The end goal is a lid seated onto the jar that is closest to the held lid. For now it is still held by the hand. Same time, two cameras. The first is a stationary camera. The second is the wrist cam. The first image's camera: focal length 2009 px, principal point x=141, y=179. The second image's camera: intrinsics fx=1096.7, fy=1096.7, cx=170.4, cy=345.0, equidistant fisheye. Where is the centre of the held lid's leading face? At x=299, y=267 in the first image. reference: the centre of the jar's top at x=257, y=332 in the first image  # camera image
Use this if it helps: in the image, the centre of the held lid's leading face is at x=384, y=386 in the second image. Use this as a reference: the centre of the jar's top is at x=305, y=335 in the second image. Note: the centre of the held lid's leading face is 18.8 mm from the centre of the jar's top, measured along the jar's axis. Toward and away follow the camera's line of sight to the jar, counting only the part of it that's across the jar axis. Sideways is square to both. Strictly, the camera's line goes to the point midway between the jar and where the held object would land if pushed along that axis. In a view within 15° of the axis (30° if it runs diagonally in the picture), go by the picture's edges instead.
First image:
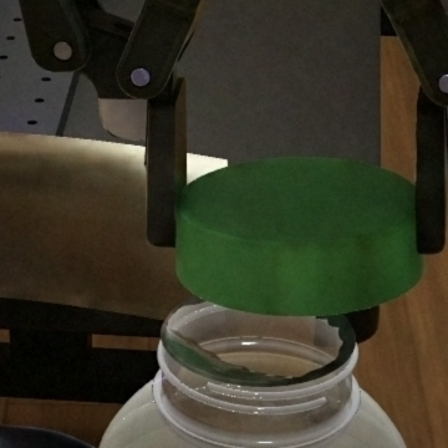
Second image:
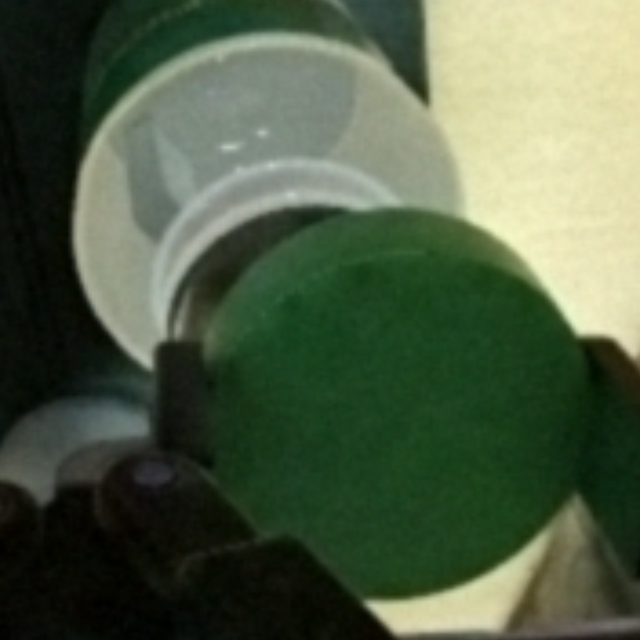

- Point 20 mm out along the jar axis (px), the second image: x=325, y=399
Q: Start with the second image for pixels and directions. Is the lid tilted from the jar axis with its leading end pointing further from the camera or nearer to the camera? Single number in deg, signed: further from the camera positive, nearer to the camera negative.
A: 7
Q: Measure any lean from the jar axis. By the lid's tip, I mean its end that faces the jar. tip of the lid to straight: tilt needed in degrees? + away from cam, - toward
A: -7°
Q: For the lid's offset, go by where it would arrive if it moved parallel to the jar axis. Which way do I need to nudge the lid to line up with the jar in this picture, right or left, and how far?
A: Left, 9 mm
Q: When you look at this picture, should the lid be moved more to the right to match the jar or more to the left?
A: left
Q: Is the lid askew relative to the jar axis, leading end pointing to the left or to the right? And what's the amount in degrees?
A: Right, 1°
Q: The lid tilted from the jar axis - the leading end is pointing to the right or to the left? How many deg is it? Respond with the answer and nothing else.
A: Right, 1°
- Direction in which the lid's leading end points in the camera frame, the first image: [0.04, 0.94, 0.34]
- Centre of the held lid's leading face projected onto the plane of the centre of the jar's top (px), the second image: x=360, y=327
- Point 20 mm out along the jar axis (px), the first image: x=259, y=261
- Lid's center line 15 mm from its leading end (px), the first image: x=298, y=209
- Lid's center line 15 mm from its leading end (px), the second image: x=400, y=433
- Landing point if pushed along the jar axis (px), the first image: x=296, y=333
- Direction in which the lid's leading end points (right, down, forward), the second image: [0.00, -0.42, 0.91]
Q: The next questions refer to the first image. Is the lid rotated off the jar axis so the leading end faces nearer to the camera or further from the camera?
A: Nearer
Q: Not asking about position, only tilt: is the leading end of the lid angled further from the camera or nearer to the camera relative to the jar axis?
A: Nearer
